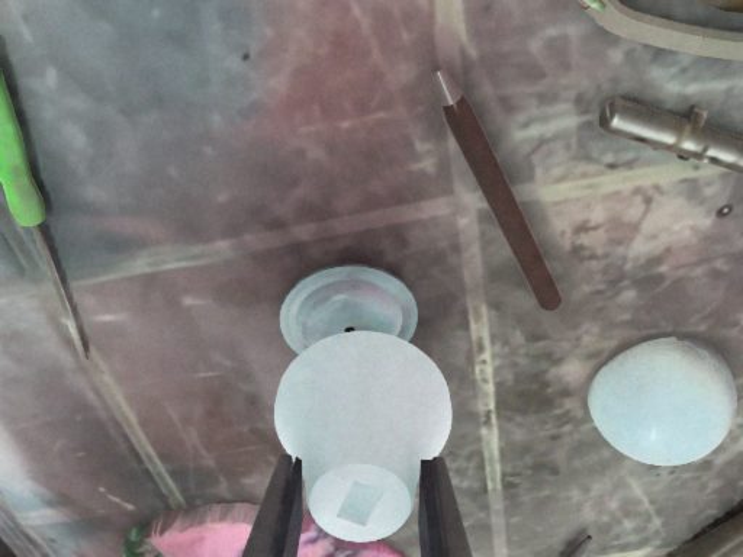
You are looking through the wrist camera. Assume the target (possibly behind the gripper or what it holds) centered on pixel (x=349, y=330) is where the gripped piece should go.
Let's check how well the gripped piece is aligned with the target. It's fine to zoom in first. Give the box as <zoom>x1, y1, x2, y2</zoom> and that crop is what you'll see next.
<zoom>110, 157, 510, 557</zoom>
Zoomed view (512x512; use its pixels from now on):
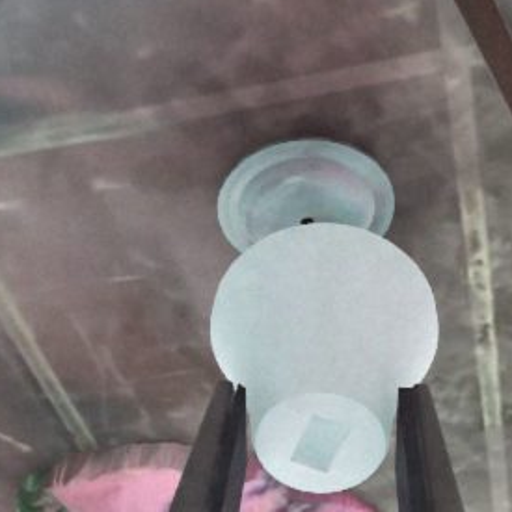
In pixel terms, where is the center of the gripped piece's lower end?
[324, 316]
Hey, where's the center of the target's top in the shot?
[307, 222]
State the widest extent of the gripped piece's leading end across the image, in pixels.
220 px
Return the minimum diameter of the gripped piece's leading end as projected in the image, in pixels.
181 px
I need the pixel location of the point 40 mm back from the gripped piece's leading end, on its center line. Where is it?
[321, 421]
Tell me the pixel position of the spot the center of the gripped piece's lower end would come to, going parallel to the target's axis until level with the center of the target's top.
[318, 241]
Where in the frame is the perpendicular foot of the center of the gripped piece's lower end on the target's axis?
[312, 297]
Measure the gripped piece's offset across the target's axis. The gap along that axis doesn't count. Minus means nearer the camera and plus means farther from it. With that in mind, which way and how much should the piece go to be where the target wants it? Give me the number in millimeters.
-7.6 mm
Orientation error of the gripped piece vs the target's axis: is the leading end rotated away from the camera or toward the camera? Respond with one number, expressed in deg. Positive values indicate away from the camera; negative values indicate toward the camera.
14
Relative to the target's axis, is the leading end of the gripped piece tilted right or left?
Right
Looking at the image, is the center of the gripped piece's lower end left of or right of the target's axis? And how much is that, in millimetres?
Right, 2.9 mm
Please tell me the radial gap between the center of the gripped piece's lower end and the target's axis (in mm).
8.1 mm
